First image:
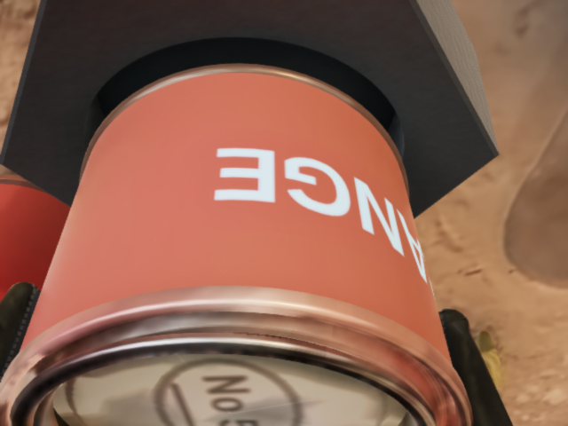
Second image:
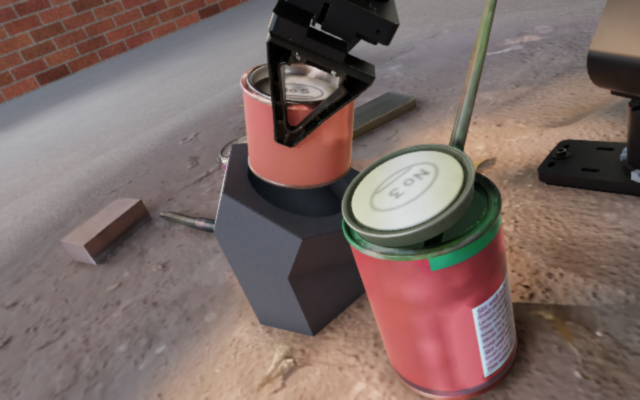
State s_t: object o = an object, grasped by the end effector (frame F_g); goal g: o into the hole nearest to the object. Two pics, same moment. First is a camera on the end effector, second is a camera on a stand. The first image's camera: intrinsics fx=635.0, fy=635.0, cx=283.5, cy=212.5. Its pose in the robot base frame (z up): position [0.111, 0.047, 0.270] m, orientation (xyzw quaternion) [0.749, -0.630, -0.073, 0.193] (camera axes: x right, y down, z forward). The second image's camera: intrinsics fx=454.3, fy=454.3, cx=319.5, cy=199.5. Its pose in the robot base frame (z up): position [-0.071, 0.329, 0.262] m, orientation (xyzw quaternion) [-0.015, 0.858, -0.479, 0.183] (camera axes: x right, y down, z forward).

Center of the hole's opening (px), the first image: (245, 160)
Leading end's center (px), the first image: (245, 210)
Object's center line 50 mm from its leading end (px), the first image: (234, 385)
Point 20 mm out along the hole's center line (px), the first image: (243, 223)
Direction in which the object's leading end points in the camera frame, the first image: [0.00, -0.66, 0.75]
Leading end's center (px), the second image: (300, 159)
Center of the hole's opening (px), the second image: (300, 181)
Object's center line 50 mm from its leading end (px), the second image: (300, 99)
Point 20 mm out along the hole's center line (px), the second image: (307, 161)
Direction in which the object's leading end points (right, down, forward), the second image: [-0.03, 0.80, 0.60]
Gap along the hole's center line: 1.97 cm
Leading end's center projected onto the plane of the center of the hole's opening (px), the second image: (293, 179)
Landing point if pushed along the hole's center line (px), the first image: (248, 147)
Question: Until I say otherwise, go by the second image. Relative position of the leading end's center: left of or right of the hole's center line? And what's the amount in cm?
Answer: Left, 0.56 cm
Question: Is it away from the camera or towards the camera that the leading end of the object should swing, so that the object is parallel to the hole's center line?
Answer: Towards
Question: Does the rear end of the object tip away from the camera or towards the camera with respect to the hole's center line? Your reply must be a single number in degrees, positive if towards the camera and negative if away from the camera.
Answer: +2
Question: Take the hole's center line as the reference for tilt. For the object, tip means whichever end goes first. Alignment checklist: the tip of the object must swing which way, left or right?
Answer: left
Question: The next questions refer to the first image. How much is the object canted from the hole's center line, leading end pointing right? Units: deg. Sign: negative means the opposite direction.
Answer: +1
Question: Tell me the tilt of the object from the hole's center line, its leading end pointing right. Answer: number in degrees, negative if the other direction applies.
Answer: +1
